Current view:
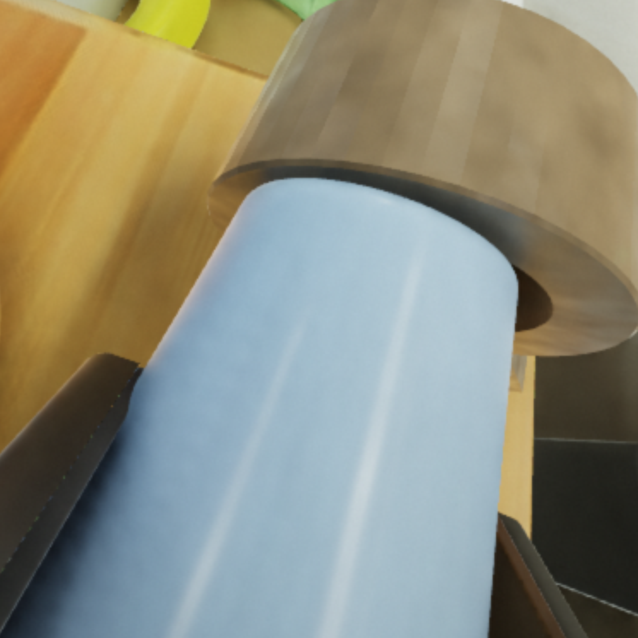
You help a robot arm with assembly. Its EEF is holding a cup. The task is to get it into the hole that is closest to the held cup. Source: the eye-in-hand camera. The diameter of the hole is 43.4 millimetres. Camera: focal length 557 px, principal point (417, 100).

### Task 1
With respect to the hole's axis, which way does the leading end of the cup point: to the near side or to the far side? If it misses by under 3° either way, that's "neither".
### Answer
neither
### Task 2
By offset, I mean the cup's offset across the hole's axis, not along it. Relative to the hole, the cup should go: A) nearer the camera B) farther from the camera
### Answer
B
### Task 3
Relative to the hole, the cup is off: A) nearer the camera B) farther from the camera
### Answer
A
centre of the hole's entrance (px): (411, 281)
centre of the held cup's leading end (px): (379, 246)
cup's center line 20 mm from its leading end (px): (327, 407)
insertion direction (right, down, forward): [0.25, -0.78, 0.57]
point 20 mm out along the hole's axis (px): (373, 423)
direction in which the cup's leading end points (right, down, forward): [0.26, -0.78, 0.56]
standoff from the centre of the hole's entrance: 1 mm
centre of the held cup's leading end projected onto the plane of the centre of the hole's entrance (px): (382, 239)
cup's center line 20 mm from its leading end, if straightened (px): (329, 407)
